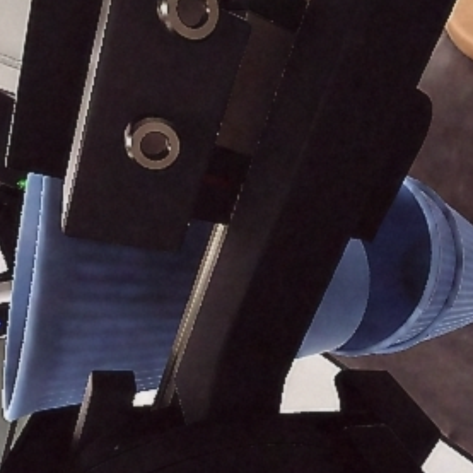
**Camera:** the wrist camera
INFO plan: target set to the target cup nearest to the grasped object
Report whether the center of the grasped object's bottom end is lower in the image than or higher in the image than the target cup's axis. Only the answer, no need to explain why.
lower
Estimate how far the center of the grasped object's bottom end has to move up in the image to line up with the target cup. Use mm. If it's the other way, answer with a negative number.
12.3
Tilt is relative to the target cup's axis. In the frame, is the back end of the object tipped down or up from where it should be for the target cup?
down
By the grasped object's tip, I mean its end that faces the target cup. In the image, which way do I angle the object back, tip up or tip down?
Tip down
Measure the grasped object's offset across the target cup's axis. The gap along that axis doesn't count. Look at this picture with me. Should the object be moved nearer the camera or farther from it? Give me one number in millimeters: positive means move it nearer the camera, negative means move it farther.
+2.4 mm
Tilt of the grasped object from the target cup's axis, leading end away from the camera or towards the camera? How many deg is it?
towards, 11 degrees
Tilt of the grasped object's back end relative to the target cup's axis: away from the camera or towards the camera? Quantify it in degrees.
away, 11 degrees
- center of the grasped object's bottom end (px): [320, 282]
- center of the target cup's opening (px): [341, 255]
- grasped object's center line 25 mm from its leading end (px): [270, 278]
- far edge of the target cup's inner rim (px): [276, 248]
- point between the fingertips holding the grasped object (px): [113, 248]
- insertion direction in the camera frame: [0.71, 0.13, 0.69]
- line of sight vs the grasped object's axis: 49 degrees
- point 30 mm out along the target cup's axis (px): [294, 246]
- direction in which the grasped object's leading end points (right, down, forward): [0.84, 0.11, 0.54]
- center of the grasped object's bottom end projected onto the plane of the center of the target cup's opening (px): [333, 283]
